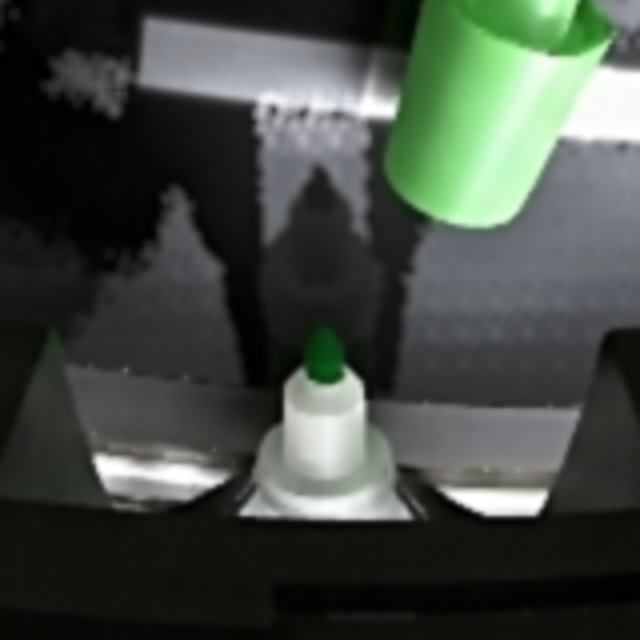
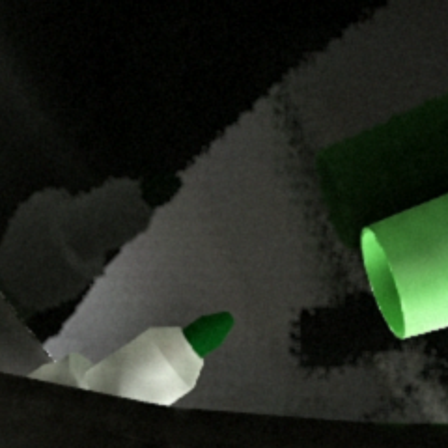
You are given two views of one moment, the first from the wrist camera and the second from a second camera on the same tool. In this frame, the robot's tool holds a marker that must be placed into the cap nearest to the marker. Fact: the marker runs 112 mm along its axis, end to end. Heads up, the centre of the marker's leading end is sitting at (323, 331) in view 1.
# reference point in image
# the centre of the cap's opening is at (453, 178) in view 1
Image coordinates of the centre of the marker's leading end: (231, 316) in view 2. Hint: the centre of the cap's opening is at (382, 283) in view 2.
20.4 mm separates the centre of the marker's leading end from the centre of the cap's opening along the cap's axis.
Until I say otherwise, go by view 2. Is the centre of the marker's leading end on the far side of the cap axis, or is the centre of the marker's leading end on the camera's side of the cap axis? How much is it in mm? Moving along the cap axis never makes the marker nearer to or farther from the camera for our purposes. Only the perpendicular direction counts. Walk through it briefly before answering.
View 2: leading end at (231, 316), cap at (382, 283)
View 1: leading end at (323, 331), cap at (453, 178)
Let g be the gap along the axis, d the offset away from view 2's camera, and s the offset downward in view 2
s ≈ -2.2 mm
In view 2 it looks 17.8 mm out along the axis: 0.98 g + 0.21 d = 17.8
In view 1 it looks 21.5 mm out along the axis: 0.82 g - 0.51 d + 0.27 s = 21.5
Solving: g = 20.4 mm, d = -10.5 mm
Answer: 10.5 mm to the camera's side
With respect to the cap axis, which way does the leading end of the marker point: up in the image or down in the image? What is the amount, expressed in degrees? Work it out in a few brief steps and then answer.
Leading end at (231, 316)
10 mm back along its center line: (165, 362)
If it were straight, that would be at (154, 342)
The difference has a component of 22.5 px down in the image
At about 8.07 px/mm, that's 22.5 / 8.07 = 2.8 mm
Its back end leans asin(2.8 / 10) = 16° that way, so its leading end points up in the image
Answer: 16° up
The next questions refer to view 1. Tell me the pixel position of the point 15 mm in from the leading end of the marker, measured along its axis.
(324, 428)
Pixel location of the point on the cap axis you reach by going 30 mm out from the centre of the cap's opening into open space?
(377, 362)
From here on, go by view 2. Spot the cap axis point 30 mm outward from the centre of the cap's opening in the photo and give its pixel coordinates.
(168, 355)
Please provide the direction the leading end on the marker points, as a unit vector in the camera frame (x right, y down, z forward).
[0.80, -0.57, -0.18]
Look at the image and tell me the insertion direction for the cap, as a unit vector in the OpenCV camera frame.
[0.94, -0.32, -0.10]
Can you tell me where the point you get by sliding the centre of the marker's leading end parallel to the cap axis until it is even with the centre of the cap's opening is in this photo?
(394, 260)
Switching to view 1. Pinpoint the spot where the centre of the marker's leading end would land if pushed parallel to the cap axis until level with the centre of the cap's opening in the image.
(373, 197)
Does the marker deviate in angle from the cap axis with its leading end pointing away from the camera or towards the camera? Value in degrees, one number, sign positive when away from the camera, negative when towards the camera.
+4
